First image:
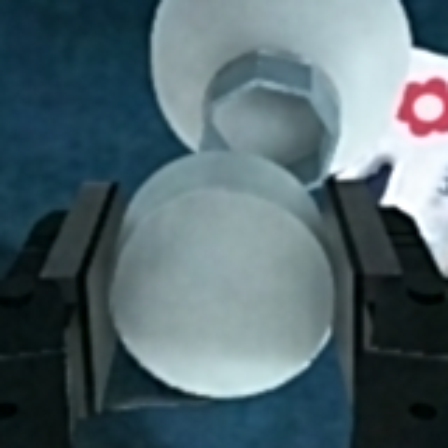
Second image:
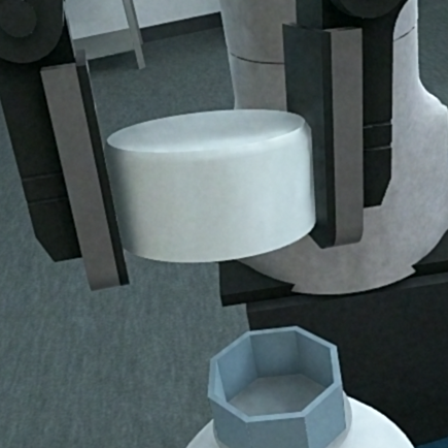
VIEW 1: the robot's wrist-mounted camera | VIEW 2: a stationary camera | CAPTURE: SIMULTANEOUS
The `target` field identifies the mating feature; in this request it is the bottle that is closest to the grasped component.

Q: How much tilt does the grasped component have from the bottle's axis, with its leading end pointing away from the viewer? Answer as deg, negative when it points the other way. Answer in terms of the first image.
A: 11

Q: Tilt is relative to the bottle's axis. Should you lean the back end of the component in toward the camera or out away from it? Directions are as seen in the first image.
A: away

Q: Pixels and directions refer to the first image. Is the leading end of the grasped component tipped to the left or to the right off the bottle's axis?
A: left

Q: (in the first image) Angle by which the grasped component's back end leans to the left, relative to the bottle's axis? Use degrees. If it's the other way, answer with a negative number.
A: -5

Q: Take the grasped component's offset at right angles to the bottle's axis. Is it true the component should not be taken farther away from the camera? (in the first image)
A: Yes

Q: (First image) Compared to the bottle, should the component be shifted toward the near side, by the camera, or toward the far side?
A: Toward the near side, 0.9 mm.
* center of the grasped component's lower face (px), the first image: (222, 249)
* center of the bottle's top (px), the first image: (267, 143)
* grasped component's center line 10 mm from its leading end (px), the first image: (222, 275)
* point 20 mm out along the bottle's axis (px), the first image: (261, 193)
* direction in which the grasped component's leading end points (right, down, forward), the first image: [0.05, -0.19, 0.98]
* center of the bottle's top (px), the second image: (272, 370)
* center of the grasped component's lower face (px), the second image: (216, 224)
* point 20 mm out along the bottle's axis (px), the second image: (260, 297)
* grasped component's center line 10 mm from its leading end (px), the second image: (211, 170)
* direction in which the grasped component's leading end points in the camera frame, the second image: [0.09, 0.91, 0.40]
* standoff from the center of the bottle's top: 38.7 mm
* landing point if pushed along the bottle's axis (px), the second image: (248, 378)
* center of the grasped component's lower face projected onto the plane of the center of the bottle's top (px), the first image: (241, 143)

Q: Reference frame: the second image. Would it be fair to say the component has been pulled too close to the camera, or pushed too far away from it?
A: pulled
